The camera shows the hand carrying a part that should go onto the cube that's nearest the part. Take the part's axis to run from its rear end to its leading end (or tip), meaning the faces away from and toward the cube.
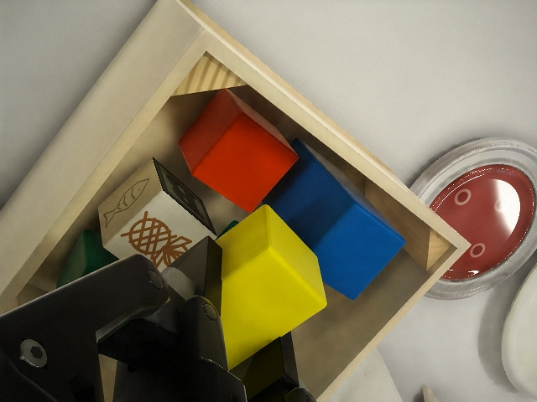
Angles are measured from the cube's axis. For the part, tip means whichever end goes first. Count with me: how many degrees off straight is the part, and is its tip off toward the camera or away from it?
6 degrees, away from the camera.
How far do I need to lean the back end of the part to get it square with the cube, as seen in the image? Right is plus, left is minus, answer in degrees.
13°
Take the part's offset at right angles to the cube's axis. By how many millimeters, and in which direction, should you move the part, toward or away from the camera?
8 mm toward the camera
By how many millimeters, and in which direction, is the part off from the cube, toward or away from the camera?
8 mm away from the camera
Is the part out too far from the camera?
Yes
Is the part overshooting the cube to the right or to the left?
right
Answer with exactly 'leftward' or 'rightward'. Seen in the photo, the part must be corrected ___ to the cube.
leftward
